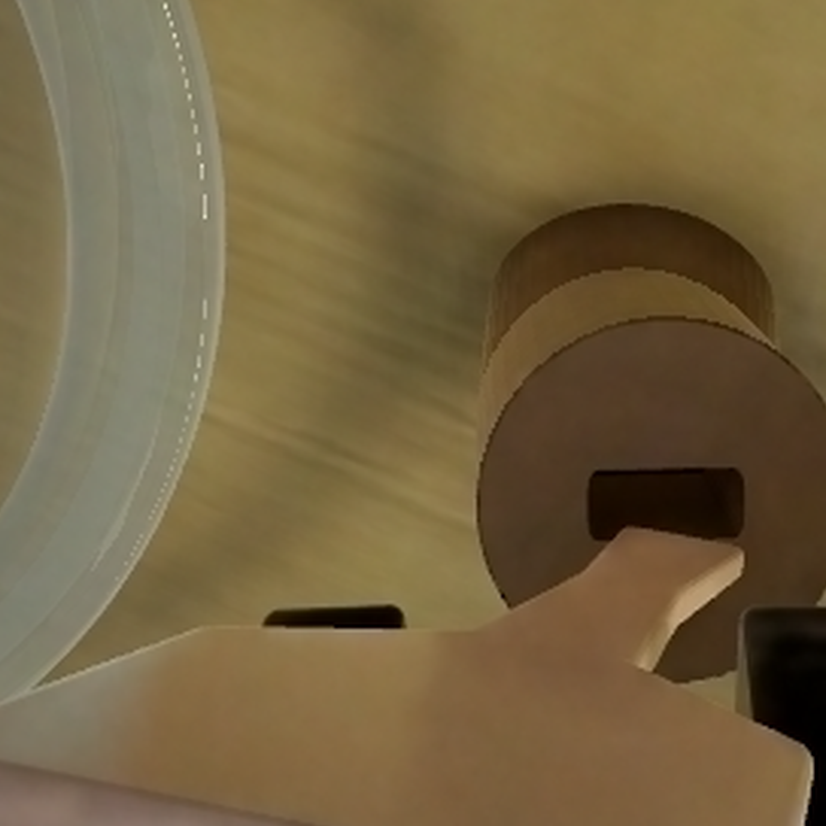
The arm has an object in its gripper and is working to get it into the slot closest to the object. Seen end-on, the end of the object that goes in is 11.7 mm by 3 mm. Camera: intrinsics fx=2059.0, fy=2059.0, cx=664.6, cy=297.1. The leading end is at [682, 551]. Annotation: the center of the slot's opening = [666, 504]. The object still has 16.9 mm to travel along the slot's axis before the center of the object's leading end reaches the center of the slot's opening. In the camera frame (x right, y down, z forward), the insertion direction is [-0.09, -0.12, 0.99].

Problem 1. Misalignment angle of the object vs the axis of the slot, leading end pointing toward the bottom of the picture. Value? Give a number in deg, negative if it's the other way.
11

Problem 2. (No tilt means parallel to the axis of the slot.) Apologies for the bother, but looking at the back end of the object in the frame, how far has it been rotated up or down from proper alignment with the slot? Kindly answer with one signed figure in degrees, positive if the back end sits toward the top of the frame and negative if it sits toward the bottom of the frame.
+11°

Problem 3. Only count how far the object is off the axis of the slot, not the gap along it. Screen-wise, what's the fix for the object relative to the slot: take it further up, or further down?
Take it further up on the screen.

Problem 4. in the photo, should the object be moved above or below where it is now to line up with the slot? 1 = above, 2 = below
1

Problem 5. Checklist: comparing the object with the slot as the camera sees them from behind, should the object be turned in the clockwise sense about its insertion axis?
No

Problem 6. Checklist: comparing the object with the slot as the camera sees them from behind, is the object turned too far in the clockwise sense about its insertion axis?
Yes

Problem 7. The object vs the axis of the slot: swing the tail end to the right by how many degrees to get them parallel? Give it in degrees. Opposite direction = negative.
9

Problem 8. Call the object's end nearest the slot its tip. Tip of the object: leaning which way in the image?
Right

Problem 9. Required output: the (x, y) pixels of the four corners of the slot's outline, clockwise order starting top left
[587, 470], [744, 467], [744, 538], [587, 541]

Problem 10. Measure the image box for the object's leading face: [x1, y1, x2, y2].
[623, 524, 741, 577]

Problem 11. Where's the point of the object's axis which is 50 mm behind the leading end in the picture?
[639, 590]

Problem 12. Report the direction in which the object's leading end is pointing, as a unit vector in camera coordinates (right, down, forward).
[0.07, 0.07, 1.00]

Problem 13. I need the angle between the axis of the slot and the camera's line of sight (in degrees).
14°

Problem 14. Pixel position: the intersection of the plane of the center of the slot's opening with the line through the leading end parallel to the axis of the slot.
[666, 511]

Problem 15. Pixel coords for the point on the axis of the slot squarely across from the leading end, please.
[682, 543]

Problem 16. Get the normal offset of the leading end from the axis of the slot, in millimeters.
1 mm
